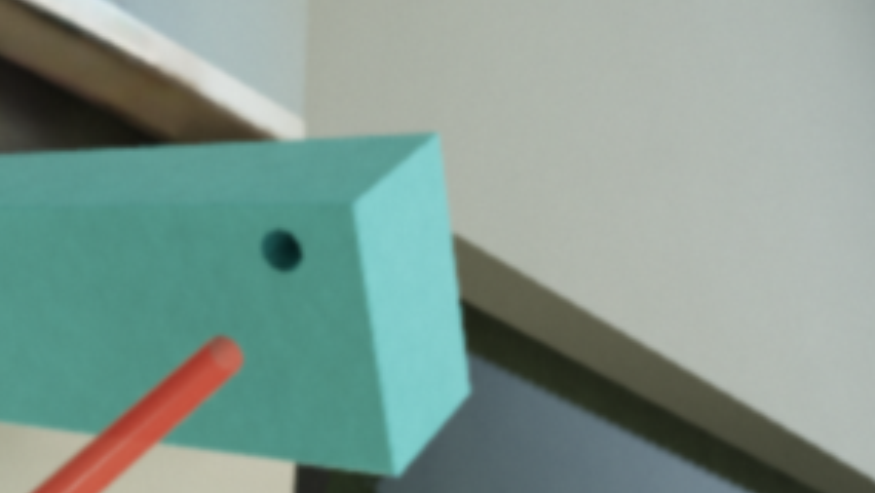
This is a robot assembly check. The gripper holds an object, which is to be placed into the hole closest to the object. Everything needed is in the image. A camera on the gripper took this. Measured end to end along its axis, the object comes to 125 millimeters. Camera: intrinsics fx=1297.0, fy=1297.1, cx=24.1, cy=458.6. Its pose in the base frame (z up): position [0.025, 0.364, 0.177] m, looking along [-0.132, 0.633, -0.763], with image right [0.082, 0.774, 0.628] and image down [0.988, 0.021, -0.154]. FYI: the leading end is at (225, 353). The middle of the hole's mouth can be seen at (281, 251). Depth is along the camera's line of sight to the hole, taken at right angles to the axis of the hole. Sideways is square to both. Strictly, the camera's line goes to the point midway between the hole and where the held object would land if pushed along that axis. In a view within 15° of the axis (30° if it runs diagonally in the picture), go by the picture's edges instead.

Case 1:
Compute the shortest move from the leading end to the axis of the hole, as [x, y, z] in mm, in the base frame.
[-3.9, -2.4, -5.1]
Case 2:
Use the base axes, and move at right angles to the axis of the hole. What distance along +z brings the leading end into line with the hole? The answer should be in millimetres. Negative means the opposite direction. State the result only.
-5.1
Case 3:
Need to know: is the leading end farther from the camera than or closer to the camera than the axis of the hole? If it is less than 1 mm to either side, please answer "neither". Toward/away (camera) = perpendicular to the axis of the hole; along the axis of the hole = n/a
Closer
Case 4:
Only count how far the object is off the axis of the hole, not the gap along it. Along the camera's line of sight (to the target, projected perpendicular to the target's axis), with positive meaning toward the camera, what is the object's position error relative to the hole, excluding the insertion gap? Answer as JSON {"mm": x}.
{"mm": 3.4}
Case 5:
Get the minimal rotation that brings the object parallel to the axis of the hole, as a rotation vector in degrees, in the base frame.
[-4, -3, -2]
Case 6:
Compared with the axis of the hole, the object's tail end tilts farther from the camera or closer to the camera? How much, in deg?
Farther, 5°
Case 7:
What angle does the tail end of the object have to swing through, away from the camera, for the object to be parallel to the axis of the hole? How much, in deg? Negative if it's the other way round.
-5
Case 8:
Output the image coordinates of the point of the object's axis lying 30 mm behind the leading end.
(84, 476)
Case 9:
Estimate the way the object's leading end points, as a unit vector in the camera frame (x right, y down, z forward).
[0.65, -0.54, 0.53]
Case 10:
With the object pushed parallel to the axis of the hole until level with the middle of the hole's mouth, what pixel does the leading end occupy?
(322, 269)
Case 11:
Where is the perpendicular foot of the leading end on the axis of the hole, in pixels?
(182, 332)
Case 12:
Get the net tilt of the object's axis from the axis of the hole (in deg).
5°
